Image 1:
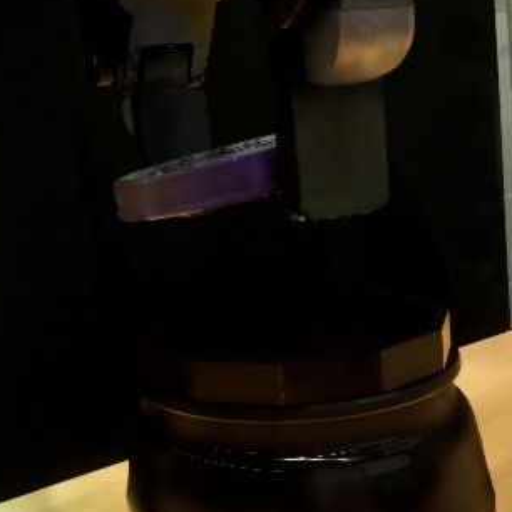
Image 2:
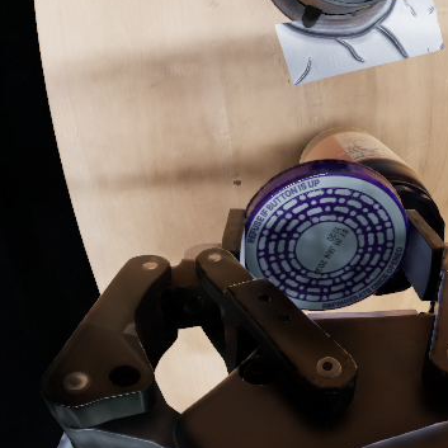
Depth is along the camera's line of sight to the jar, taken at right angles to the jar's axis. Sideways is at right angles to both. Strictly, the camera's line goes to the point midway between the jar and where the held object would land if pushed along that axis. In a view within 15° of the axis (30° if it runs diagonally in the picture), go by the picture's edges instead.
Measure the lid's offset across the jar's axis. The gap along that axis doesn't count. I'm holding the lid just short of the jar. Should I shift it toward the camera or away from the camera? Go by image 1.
I should shift it toward the camera.
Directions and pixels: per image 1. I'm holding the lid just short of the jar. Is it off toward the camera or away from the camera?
It's off away from the camera.
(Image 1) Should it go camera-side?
Yes.
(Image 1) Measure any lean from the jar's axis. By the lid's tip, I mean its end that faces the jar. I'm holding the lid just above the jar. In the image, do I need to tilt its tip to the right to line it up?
No
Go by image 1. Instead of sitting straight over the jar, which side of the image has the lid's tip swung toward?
Right
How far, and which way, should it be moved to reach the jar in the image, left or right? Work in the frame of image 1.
5.0 mm right
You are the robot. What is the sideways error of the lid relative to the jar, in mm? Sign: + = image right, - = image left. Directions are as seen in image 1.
-5.0 mm
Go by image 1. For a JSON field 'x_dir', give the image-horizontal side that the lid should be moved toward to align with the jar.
right
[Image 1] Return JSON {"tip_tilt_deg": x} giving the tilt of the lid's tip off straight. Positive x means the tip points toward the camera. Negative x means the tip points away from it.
{"tip_tilt_deg": -4}
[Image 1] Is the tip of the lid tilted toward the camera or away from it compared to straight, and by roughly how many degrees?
Away from the camera, 4°
